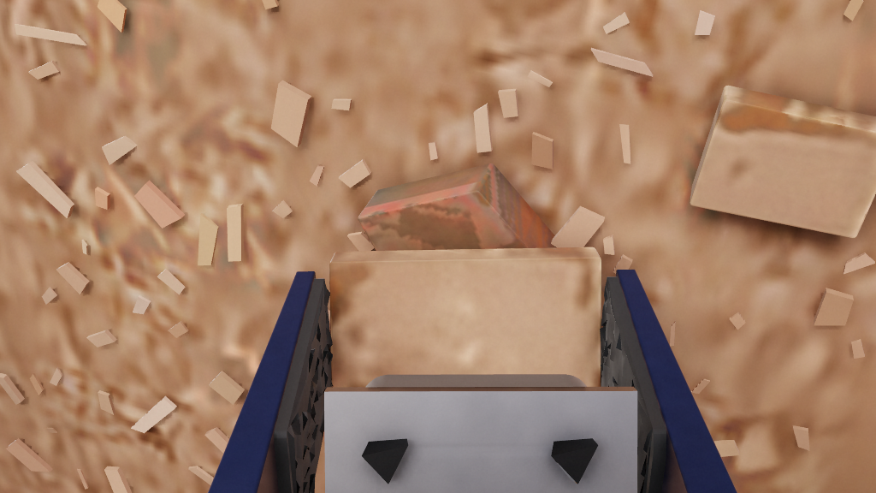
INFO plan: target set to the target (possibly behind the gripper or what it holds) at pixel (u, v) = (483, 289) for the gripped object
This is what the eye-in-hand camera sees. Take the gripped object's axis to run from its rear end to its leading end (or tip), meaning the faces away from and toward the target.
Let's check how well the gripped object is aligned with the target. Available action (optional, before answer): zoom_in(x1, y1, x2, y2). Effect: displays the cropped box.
zoom_in(250, 3, 740, 493)
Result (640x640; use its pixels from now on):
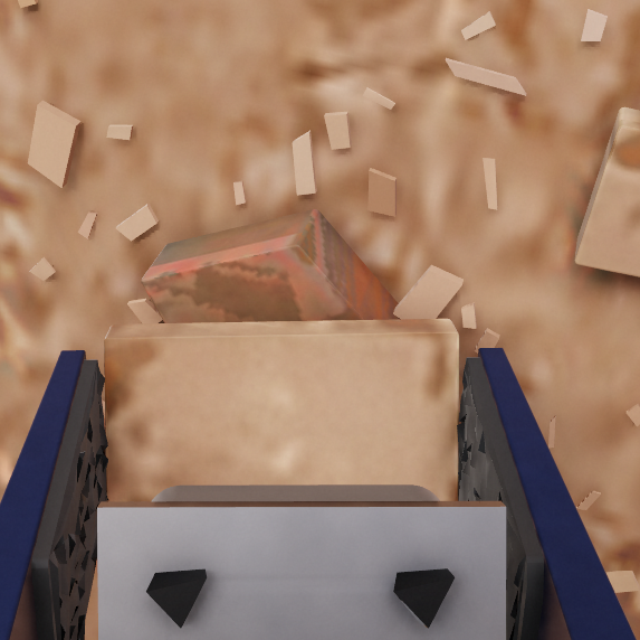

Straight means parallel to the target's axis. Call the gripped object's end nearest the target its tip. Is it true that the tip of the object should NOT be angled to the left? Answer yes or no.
yes

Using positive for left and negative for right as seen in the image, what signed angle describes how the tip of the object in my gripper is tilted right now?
8.4°

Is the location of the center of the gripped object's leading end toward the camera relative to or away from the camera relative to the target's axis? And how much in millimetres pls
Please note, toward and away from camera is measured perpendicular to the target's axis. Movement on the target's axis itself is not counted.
1 mm away

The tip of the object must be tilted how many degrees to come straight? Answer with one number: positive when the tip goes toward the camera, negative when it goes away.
+19.7°

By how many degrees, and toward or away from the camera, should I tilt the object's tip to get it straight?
19.7 degrees, toward the camera.
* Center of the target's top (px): (305, 374)
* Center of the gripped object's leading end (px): (280, 423)
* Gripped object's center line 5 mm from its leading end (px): (281, 434)
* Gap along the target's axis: 14 mm
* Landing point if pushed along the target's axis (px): (301, 376)
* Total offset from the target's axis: 1 mm
